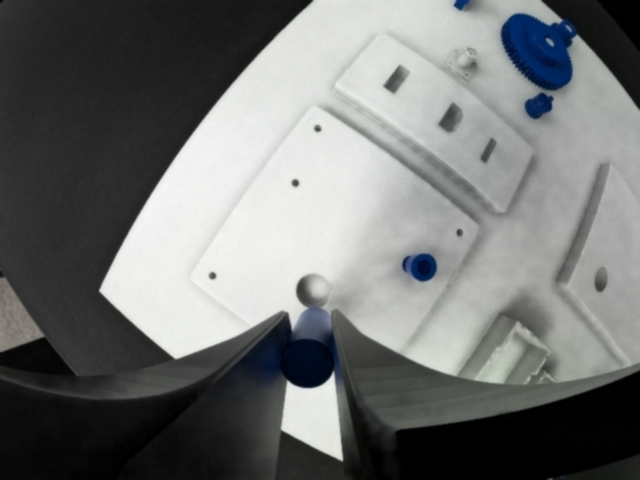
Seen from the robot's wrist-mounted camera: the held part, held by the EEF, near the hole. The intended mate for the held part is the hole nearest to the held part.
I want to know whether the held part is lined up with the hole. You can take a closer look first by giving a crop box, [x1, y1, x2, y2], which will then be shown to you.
[250, 240, 390, 380]
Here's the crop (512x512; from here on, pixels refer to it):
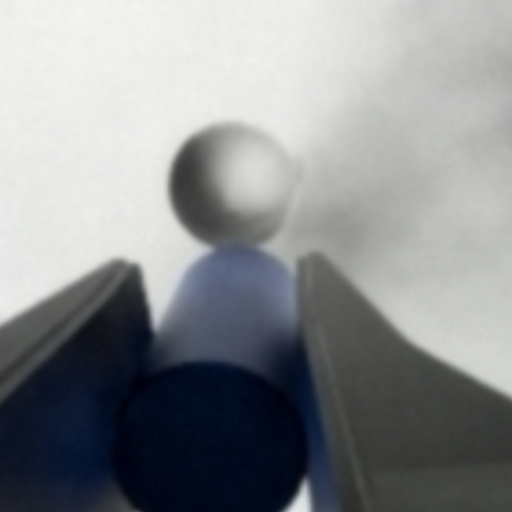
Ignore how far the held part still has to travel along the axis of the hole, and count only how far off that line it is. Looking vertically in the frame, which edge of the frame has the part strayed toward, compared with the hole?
The bottom edge
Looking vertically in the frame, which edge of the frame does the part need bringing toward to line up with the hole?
The top edge
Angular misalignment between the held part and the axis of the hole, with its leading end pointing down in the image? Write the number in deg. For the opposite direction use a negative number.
1
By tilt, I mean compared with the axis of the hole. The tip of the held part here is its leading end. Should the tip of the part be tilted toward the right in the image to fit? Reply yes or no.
no
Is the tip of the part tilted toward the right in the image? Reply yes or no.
yes
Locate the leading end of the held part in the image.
(238, 309)
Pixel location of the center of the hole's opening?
(234, 186)
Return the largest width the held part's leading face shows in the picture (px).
132 px
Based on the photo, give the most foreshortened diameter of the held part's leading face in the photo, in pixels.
126 px
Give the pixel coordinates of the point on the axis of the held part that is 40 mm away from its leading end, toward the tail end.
(215, 419)
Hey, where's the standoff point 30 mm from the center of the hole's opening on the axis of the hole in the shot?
(235, 231)
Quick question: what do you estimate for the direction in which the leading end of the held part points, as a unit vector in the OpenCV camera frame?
[0.03, 0.03, 1.00]
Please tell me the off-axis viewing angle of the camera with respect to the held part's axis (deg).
14°
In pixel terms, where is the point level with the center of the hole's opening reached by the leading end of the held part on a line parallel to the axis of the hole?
(237, 282)
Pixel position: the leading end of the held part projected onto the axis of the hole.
(235, 204)
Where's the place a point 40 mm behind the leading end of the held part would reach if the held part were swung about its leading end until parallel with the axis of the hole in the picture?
(242, 428)
